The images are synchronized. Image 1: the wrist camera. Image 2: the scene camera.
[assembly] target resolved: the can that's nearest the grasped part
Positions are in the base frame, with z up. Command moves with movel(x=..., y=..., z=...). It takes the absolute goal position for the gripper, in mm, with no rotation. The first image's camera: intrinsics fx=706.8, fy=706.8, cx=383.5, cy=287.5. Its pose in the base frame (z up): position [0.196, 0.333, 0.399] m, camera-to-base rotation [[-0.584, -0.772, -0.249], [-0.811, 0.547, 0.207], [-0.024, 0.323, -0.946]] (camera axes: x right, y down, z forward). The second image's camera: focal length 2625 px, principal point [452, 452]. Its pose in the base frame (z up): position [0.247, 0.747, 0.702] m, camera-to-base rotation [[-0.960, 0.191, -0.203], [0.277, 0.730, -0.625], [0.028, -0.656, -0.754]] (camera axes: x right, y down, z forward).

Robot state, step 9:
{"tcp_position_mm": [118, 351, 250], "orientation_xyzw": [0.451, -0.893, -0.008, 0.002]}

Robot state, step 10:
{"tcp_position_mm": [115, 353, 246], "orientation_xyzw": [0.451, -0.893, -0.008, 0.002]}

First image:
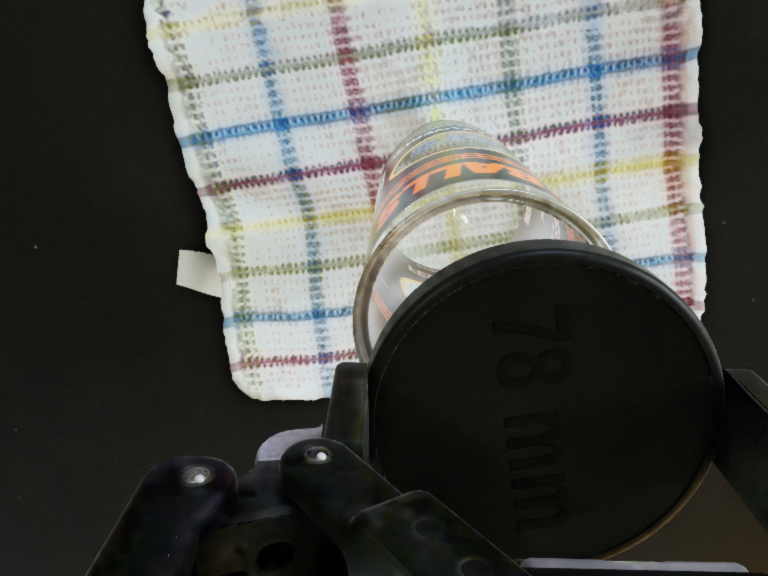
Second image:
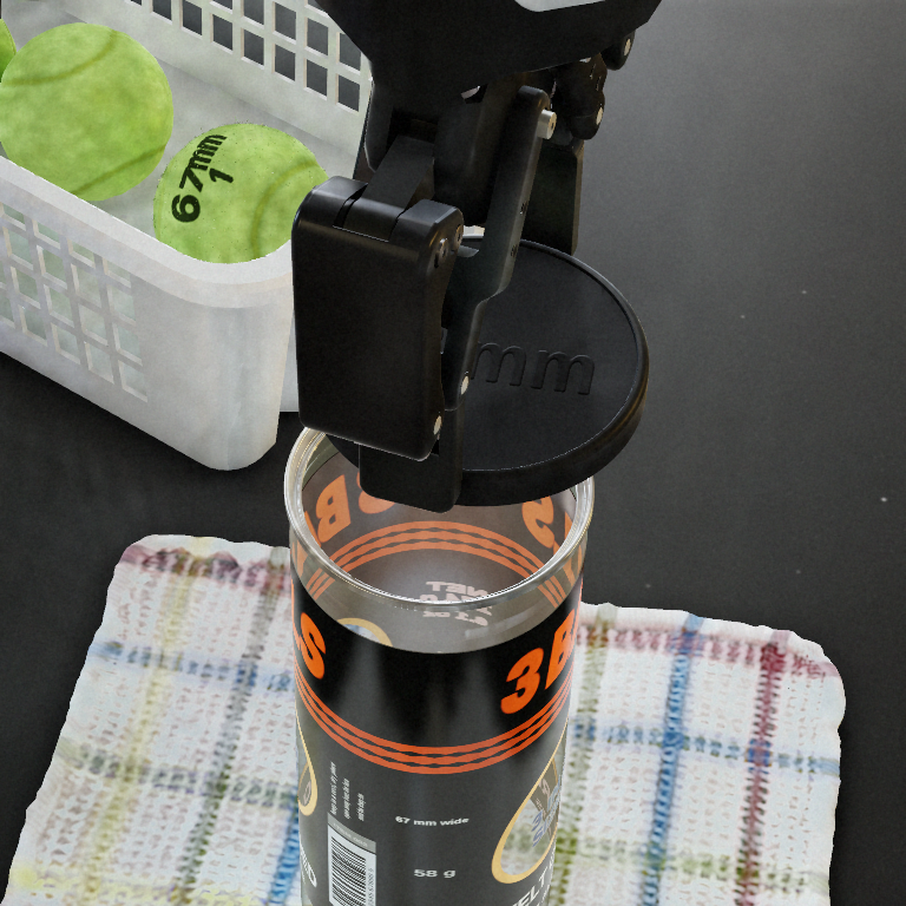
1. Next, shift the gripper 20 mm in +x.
movel(x=135, y=353, z=246)

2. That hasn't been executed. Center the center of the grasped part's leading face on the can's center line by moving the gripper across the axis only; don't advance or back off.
movel(x=124, y=355, z=246)

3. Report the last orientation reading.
[0.451, -0.893, -0.008, 0.002]
